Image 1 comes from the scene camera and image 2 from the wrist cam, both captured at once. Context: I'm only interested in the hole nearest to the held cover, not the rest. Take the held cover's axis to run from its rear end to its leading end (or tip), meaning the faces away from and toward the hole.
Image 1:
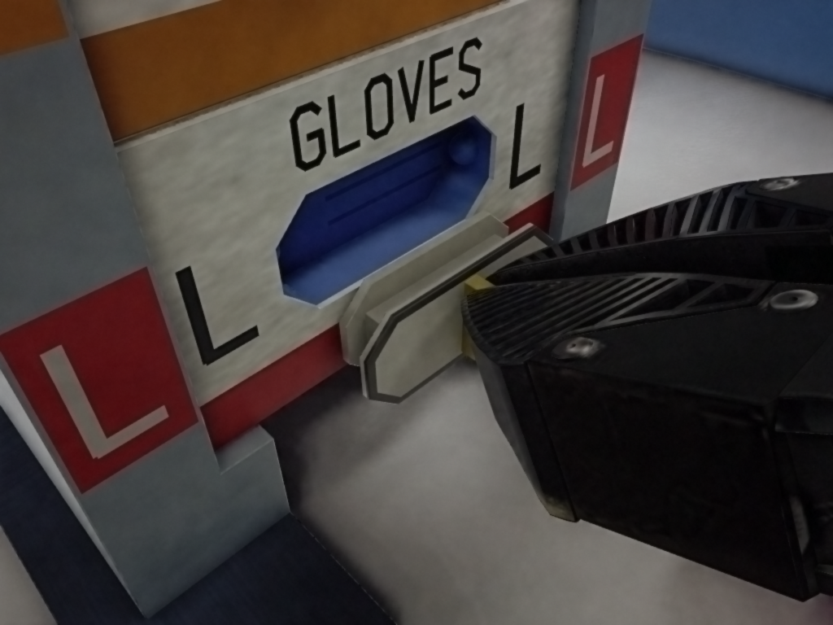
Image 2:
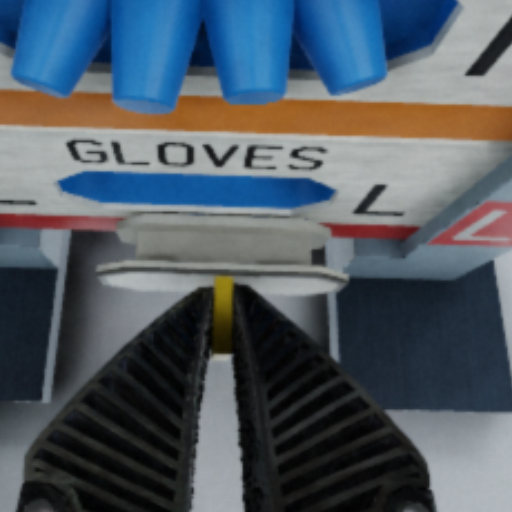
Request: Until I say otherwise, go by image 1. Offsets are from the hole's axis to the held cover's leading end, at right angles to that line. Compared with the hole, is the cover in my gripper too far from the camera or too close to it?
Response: It's too far from the camera.

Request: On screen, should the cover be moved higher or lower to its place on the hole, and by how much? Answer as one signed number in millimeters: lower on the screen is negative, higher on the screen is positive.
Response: +10.7 mm
